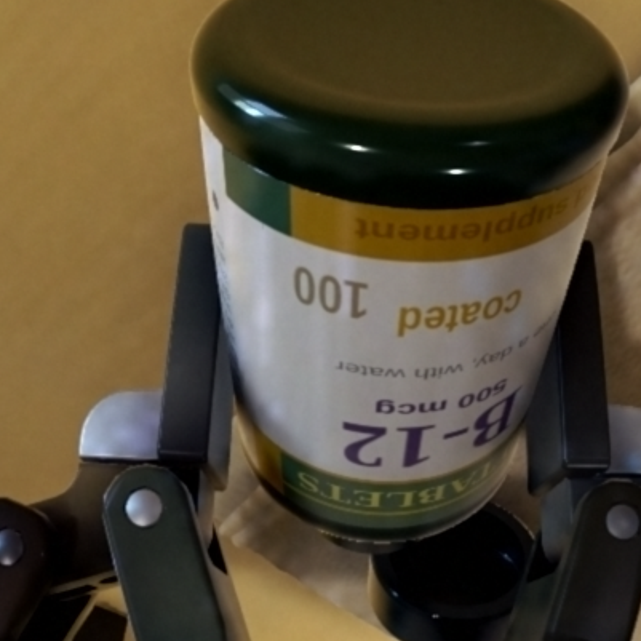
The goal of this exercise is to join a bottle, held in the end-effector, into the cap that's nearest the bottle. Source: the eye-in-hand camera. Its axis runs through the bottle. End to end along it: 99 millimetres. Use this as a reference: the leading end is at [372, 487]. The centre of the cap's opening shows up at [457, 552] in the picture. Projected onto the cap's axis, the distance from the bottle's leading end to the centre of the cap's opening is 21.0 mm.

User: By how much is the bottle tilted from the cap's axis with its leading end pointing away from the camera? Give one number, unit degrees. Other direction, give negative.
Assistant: 15
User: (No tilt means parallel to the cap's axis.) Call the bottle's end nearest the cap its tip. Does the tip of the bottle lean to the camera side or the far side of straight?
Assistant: It leans to the far side, by 15°.
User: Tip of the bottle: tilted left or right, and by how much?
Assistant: Left by 2°
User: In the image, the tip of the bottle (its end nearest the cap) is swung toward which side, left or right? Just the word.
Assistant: left
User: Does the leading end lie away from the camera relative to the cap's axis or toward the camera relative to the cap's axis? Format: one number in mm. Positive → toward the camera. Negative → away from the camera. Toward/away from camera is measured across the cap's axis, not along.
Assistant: 4
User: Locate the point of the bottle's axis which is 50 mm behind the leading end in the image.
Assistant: [387, 319]
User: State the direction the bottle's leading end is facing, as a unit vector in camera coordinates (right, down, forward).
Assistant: [-0.08, 0.63, 0.77]
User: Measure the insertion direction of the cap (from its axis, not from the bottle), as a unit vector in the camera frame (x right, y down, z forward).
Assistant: [-0.07, 0.81, 0.59]
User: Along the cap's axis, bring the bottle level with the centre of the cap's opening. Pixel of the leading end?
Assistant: [369, 554]
